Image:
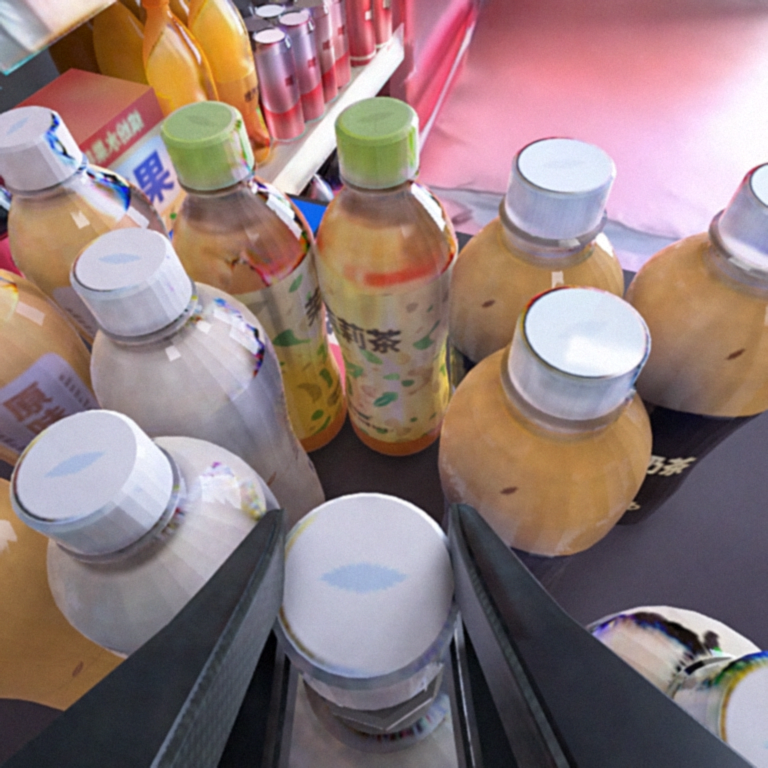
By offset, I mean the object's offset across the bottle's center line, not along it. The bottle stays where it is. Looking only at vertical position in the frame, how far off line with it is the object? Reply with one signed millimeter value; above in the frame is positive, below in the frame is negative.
+5 mm

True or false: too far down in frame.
False

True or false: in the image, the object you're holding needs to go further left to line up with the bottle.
False

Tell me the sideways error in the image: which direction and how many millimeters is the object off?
Left, 1 mm

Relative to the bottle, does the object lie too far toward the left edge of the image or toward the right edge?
It lies too far toward the left edge.

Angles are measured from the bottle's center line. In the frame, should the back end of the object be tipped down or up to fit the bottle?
down

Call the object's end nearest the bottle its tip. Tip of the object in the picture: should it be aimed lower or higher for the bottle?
higher

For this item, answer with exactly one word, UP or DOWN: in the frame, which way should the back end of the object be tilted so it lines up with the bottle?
DOWN
